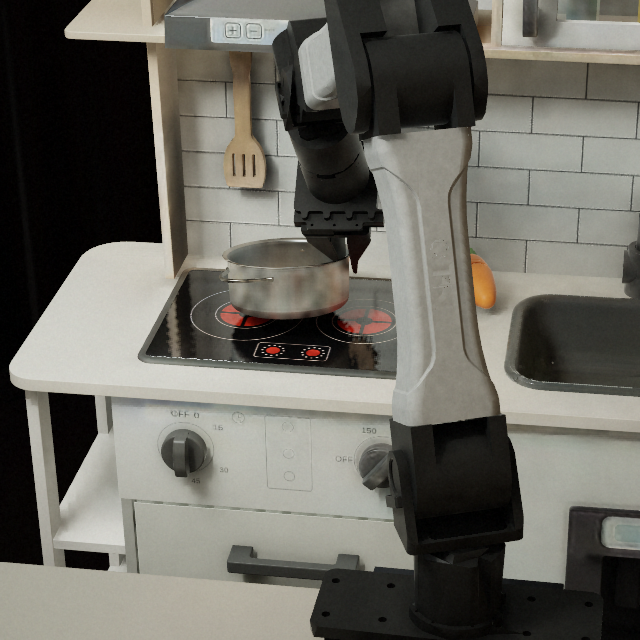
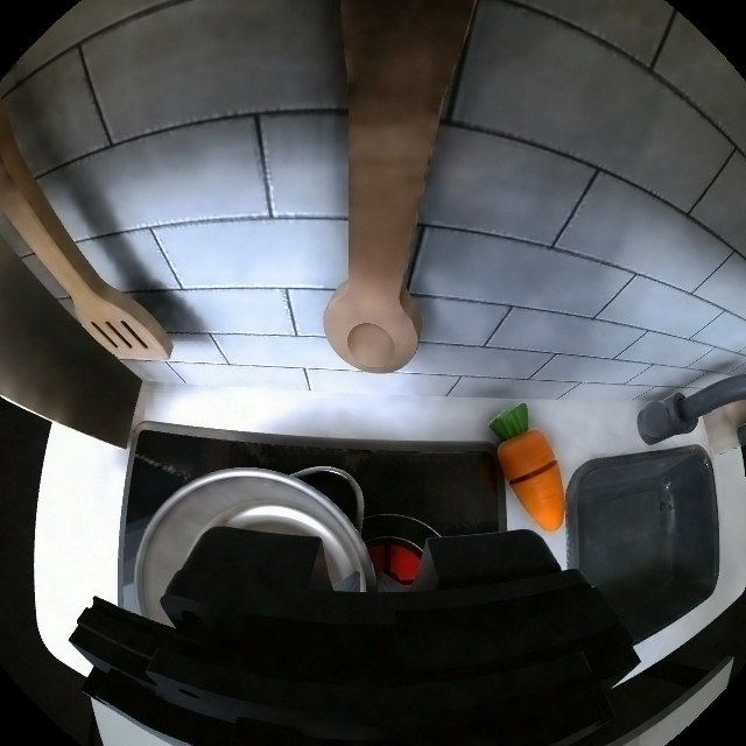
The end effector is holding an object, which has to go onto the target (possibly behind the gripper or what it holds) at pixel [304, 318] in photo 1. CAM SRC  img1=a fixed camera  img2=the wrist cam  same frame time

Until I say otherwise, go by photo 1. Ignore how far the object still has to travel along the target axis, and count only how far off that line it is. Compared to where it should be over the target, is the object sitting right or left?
left

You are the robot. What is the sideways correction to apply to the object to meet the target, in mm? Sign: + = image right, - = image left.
+13.6 mm

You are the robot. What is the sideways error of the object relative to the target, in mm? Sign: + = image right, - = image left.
-13.6 mm

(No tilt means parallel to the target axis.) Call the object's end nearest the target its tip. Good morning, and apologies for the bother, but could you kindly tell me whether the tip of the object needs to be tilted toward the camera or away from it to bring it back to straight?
Away

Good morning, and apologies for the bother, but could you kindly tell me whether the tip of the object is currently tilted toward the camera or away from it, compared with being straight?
Toward

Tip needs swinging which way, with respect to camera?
Away from the camera.
